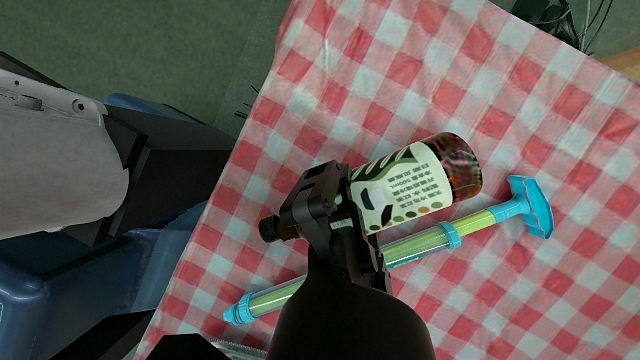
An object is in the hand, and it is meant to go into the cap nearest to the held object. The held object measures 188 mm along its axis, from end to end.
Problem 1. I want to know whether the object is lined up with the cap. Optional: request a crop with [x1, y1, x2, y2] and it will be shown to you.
[230, 190, 330, 290]
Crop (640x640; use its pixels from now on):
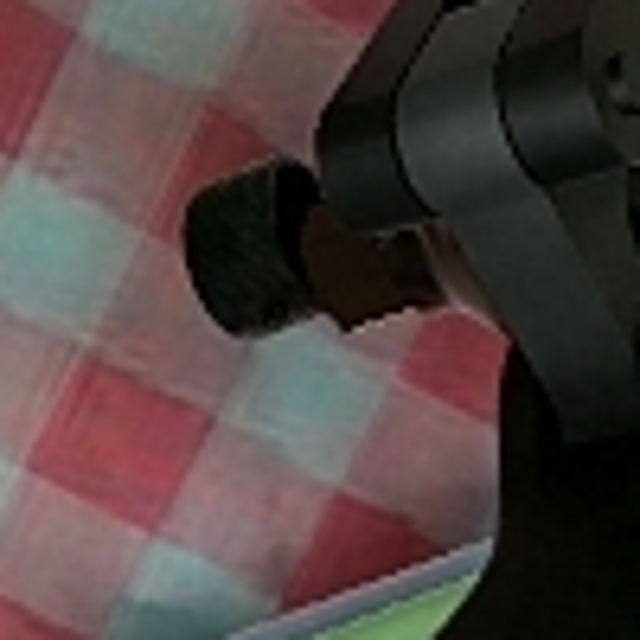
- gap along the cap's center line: 3.2 mm

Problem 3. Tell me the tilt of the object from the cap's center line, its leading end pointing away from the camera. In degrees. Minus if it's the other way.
3.9

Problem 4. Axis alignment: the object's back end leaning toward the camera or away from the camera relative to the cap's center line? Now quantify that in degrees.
toward, 3.9°
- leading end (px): [336, 268]
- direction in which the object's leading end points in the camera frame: [-0.90, 0.39, 0.18]
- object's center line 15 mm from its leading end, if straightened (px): [414, 234]
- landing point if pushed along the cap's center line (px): [319, 275]
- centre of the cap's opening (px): [309, 229]

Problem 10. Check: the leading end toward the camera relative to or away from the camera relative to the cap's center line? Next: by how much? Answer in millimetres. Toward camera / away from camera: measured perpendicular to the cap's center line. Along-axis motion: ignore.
Unclear from this view: probably between 7.0 mm toward and 5.0 mm away. A closer look or another angle would help.
